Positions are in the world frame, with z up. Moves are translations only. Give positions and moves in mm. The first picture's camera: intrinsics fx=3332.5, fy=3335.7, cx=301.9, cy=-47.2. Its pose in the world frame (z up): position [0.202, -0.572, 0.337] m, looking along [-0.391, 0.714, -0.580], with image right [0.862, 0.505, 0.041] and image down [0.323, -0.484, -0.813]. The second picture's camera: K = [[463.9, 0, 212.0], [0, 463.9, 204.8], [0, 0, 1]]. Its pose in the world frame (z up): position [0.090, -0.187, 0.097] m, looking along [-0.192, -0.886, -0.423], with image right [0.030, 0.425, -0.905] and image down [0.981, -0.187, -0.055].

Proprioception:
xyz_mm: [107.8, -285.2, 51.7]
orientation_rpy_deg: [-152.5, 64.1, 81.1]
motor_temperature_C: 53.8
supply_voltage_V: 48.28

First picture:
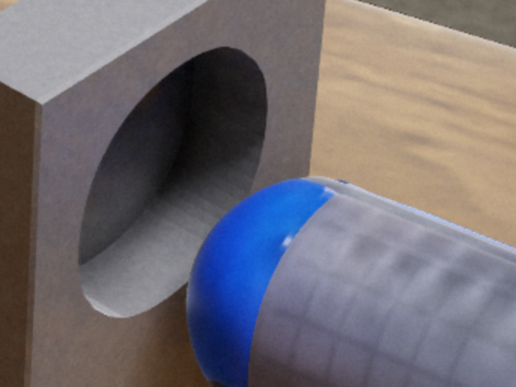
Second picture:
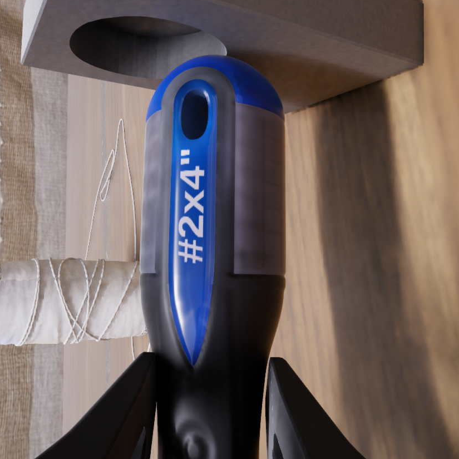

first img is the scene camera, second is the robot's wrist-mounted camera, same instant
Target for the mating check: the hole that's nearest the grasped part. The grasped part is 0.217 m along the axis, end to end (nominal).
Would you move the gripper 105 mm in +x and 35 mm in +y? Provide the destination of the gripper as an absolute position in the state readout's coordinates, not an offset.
[212.8, -250.2, 51.7]

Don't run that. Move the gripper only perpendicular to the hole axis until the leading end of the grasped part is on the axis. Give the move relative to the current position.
[-0.7, -5.4, 15.9]
